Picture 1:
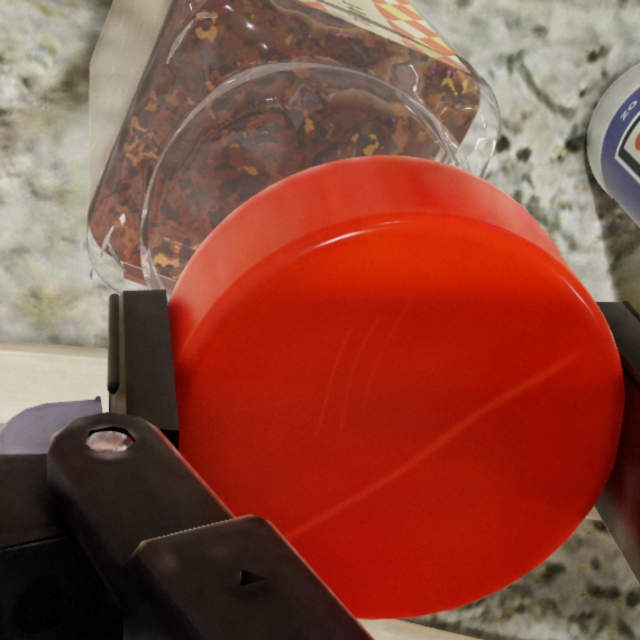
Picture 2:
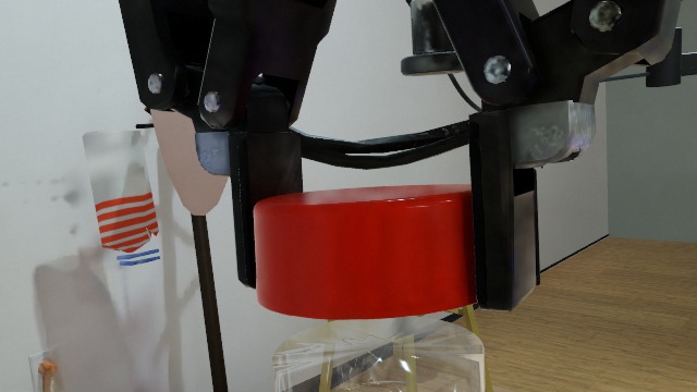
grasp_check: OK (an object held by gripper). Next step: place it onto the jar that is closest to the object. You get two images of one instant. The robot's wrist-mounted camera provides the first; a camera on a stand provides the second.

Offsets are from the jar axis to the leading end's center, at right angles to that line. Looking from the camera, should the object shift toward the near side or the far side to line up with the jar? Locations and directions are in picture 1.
Near side
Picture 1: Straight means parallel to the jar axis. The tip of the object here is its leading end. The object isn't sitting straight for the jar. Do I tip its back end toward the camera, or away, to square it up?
Away
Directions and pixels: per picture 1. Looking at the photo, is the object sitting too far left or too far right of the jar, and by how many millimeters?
Too far right, 2.2 mm
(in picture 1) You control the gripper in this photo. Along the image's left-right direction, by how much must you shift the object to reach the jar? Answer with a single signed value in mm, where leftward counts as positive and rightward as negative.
+2.2 mm
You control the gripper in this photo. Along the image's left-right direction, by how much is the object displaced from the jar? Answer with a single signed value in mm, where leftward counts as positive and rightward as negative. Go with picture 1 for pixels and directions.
-2.2 mm
